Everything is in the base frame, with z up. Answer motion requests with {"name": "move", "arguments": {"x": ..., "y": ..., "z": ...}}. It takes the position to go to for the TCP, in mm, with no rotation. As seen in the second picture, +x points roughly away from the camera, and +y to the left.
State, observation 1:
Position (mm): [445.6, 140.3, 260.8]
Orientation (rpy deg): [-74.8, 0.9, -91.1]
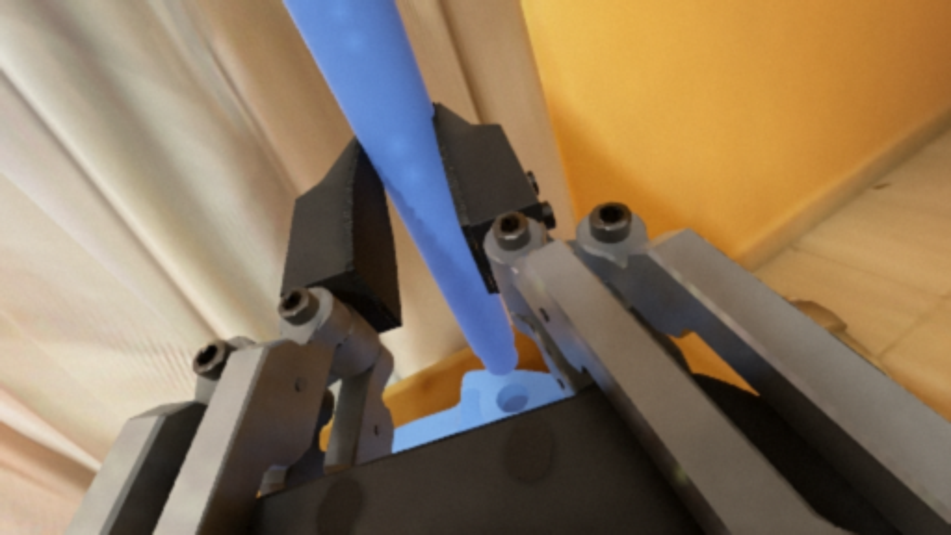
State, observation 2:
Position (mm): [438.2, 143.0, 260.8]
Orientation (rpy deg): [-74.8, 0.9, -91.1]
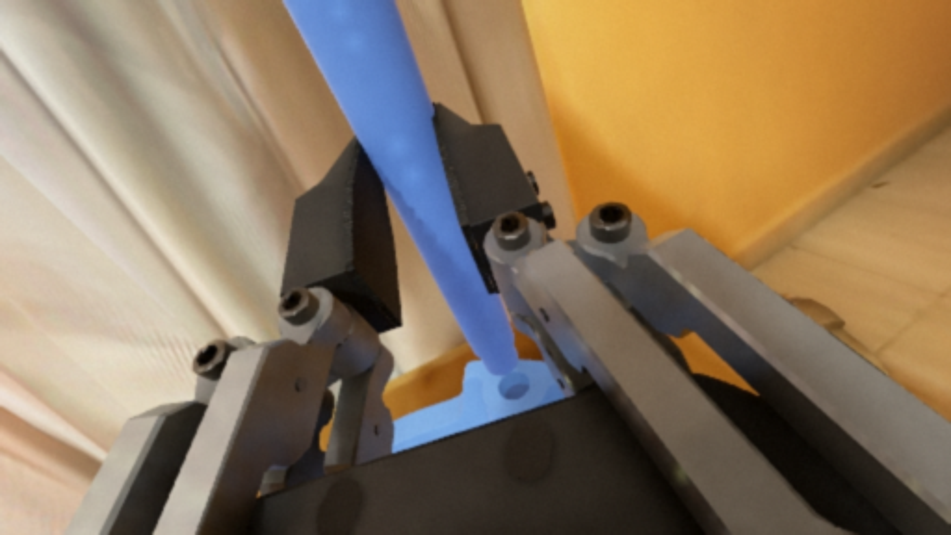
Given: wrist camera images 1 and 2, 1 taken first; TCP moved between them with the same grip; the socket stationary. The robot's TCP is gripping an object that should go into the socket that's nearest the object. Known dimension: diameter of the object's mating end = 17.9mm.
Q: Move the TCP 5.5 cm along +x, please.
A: {"name": "move", "arguments": {"x": 493.2, "y": 143.0, "z": 260.8}}

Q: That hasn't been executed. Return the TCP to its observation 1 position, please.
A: {"name": "move", "arguments": {"x": 445.6, "y": 140.3, "z": 260.8}}
